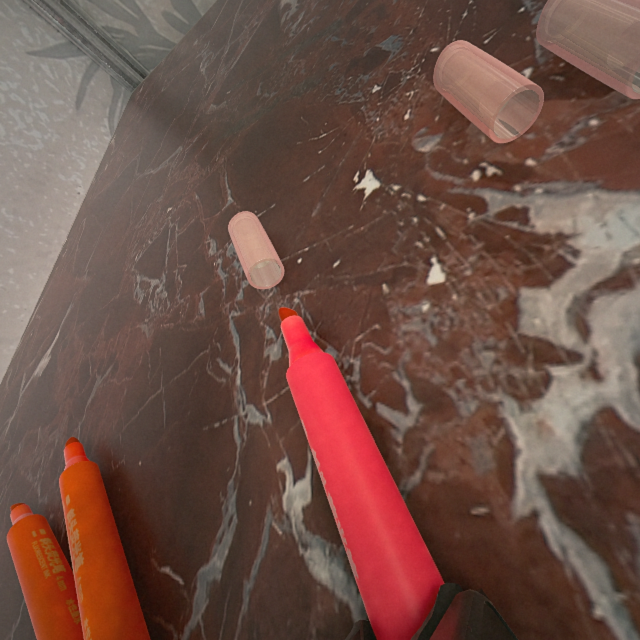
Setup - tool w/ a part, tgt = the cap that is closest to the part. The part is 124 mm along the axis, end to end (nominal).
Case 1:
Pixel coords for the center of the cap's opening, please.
(266, 274)
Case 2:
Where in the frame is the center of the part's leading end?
(285, 309)
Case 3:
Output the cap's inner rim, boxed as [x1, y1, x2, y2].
[251, 261, 280, 286]
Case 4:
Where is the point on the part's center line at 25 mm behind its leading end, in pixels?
(309, 365)
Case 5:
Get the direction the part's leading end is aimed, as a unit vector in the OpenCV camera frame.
[-0.34, -0.67, 0.66]
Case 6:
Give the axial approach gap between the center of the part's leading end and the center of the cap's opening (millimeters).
19.6
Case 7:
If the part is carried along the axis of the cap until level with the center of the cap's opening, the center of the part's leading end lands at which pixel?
(270, 275)
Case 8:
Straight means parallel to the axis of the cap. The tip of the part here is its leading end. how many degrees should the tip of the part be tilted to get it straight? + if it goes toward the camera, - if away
+2°
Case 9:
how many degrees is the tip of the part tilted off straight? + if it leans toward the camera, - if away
-2°
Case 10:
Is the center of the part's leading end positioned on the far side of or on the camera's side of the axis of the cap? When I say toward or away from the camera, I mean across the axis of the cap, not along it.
Far side
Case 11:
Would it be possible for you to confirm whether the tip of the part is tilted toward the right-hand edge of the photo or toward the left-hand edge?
It is tilted toward the right-hand edge.
